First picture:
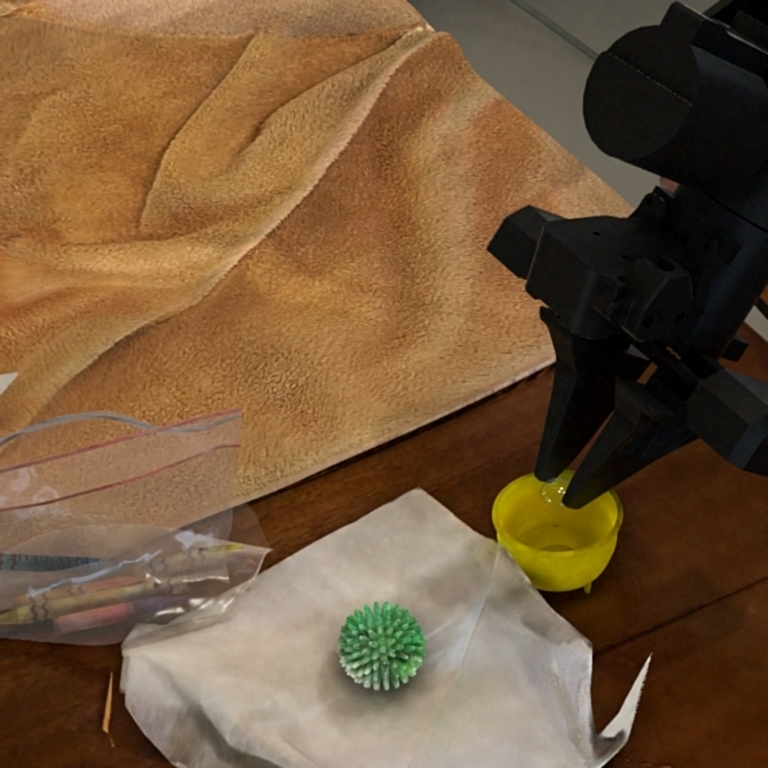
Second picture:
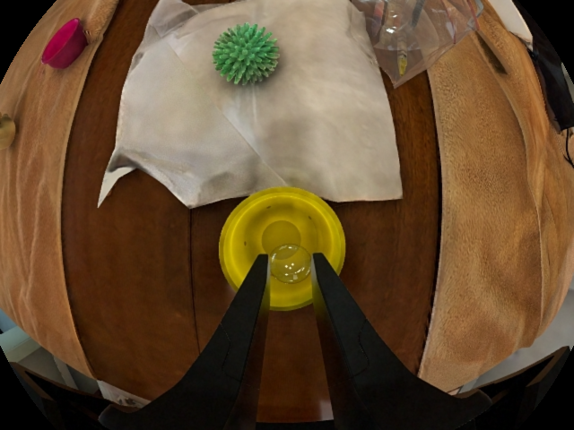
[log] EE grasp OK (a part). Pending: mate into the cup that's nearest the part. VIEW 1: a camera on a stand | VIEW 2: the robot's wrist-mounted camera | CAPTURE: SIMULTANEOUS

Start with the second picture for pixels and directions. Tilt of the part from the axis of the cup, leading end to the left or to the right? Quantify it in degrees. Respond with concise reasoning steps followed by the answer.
Leading end at (290, 261)
10 mm back along its center line: (292, 271)
If it were straight, that would be at (291, 267)
The difference has a component of 0.6 px to the right
At about 2.54 px/mm, that's 0.6 / 2.54 = 0.2 mm
Its tail end leans asin(0.2 / 10) = 1° that way, so its leading end points to the left
So: Left, 1°
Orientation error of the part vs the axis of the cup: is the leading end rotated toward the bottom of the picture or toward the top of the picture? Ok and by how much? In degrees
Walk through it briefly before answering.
Leading end at (290, 261)
10 mm back along its center line: (292, 271)
If it were straight, that would be at (291, 267)
The difference has a component of 4.1 px toward the bottom of the picture
At about 2.41 px/mm, that's 4.1 / 2.41 = 1.7 mm
Its tail end leans asin(1.7 / 10) = 10° that way, so its leading end points toward the top of the picture
So: Up, 10°
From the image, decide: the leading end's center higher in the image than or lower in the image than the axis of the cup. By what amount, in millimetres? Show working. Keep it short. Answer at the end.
Leading end at (290, 261), cup at (282, 252)
Gap along the axis ≈ 3.7 mm
Pushed straight in, it lands at (289, 259)
Its miss has a component of 6.8 px toward the bottom of the picture
Scale that way ≈ 2.14 px/mm
Offset = 6.8 / 2.14 = 3.2 mm
So: Lower, 3.2 mm
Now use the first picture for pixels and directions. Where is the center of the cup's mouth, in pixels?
(557, 511)
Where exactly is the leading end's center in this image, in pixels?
(559, 498)
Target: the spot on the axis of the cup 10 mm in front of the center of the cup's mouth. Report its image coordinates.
(557, 494)
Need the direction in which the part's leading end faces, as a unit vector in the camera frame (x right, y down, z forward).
[-0.08, 0.84, 0.54]
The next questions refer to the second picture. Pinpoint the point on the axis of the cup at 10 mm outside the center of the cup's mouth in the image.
(283, 257)
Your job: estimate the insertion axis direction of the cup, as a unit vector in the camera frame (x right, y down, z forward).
[-0.05, -0.04, 1.00]
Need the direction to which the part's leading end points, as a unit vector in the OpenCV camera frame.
[-0.07, -0.21, 0.98]
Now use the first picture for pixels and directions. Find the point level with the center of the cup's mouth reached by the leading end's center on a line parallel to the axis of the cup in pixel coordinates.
(559, 504)
